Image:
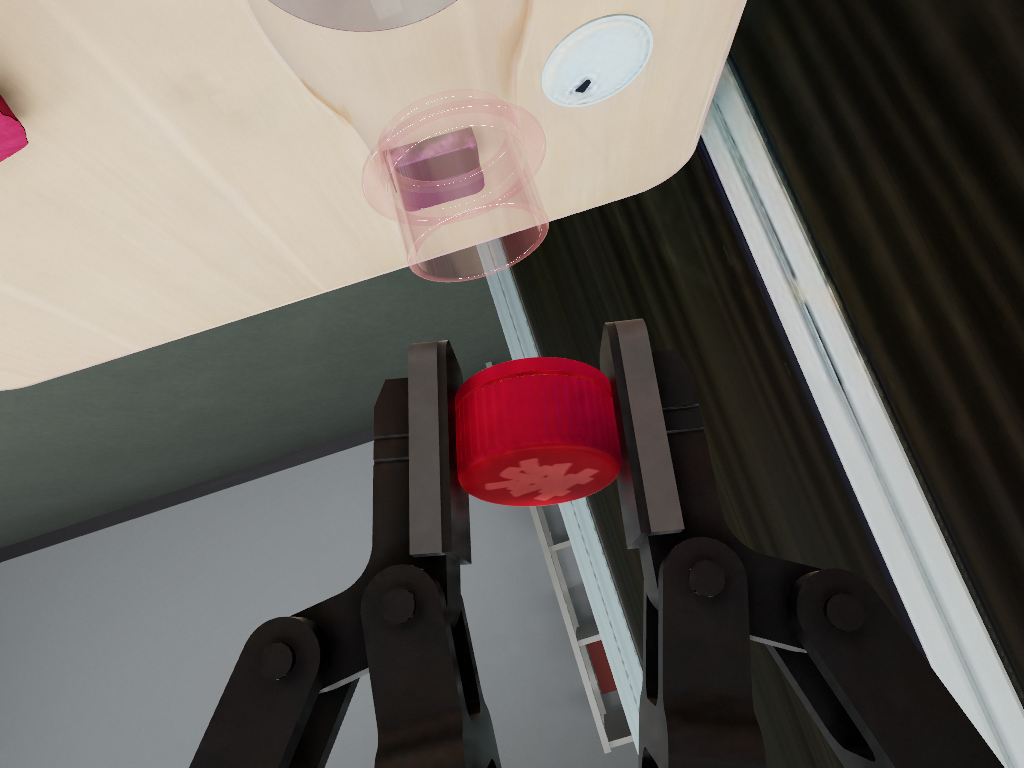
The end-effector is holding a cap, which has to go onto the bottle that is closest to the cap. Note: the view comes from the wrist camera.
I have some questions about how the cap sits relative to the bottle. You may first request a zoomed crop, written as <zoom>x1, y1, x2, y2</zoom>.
<zoom>310, 110, 700, 500</zoom>
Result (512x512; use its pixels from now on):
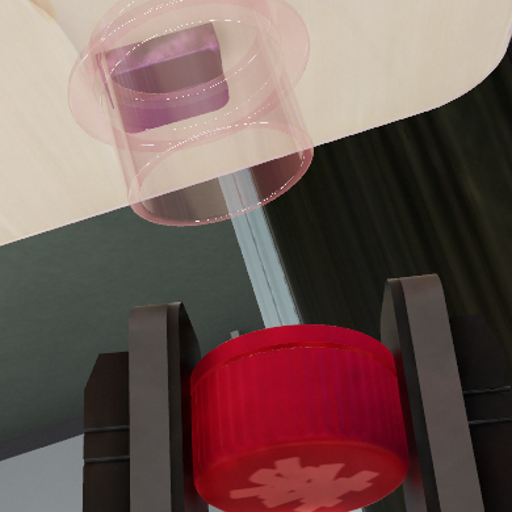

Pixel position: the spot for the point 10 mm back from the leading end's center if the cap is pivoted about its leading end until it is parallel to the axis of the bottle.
[314, 446]

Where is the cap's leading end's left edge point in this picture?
[192, 394]

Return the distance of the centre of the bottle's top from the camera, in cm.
11.0 cm

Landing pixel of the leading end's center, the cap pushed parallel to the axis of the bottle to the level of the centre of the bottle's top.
[245, 230]

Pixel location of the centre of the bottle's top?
[222, 179]

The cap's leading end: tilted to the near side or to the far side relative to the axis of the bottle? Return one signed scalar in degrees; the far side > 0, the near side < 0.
17

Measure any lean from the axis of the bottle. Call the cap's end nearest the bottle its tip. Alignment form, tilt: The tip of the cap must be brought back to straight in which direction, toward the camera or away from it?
The tip must be brought back 17° toward the camera.

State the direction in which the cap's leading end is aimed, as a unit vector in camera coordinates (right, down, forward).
[-0.07, -0.86, 0.51]

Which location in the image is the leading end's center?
[293, 379]

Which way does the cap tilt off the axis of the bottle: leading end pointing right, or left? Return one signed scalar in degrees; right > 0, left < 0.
11

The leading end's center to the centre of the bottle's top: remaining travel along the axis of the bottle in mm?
24.0 mm

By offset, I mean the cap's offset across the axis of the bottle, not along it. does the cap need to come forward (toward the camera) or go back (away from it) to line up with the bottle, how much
forward, 17.7 mm

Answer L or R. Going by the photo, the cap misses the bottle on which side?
R

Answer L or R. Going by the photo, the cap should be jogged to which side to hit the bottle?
L
